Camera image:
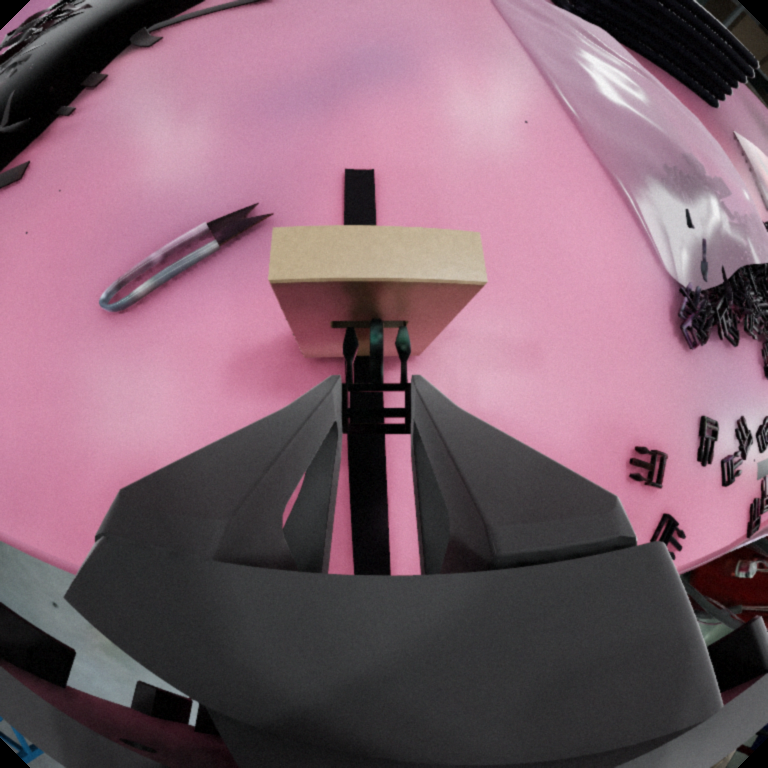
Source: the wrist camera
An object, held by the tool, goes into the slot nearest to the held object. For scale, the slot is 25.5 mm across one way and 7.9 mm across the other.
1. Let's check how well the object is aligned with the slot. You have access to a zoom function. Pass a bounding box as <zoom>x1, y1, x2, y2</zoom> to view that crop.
<zoom>250, 230, 470, 450</zoom>
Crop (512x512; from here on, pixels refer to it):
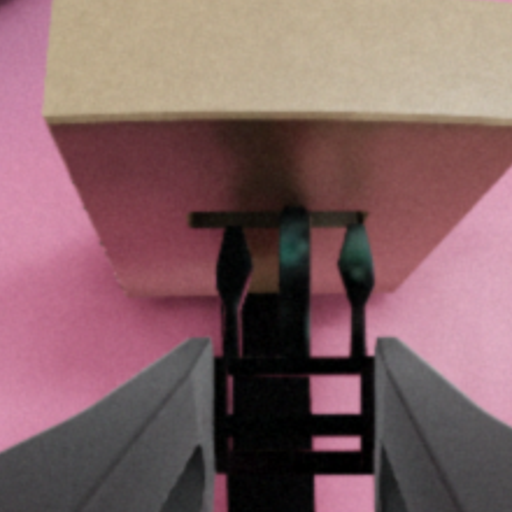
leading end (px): (295, 208)
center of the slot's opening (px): (277, 219)
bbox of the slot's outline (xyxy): [186, 210, 370, 229]
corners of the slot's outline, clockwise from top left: (186, 211), (370, 210), (361, 227), (188, 229)
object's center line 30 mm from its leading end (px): (294, 431)
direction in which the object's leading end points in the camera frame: [0.00, -1.00, 0.08]
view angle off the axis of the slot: 72 deg
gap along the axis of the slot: 0.2 mm
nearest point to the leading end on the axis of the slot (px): (277, 220)
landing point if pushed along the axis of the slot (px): (295, 207)

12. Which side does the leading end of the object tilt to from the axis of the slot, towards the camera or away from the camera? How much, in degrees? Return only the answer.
towards, 3 deg

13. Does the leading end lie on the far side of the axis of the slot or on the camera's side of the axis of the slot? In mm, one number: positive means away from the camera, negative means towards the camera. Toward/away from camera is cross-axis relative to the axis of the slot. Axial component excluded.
-5.2

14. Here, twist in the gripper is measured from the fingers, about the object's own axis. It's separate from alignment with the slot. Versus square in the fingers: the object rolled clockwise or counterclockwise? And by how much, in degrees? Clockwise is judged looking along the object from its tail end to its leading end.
counterclockwise, 2 deg

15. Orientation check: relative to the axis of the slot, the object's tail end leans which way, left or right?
left

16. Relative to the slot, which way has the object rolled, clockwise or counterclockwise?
counterclockwise

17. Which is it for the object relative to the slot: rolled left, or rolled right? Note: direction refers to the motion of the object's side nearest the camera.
left
